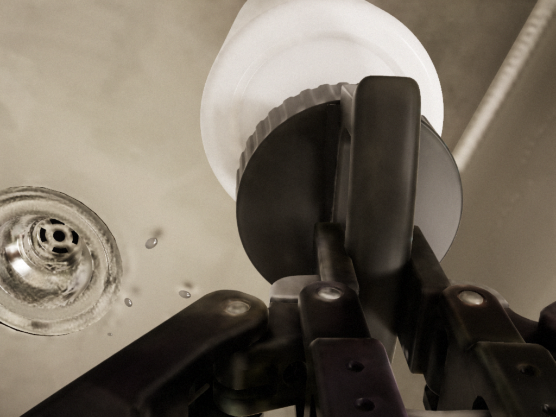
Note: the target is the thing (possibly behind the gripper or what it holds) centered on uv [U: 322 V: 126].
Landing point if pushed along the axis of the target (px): (332, 158)
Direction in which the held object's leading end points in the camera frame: [-0.03, -0.38, 0.93]
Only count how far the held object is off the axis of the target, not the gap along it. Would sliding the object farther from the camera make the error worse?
Yes
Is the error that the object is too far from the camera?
Yes
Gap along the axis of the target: 31.2 mm
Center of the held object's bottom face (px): (341, 186)
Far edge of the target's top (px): (353, 229)
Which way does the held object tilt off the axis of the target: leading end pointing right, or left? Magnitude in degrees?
Left, 1°
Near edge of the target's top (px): (288, 10)
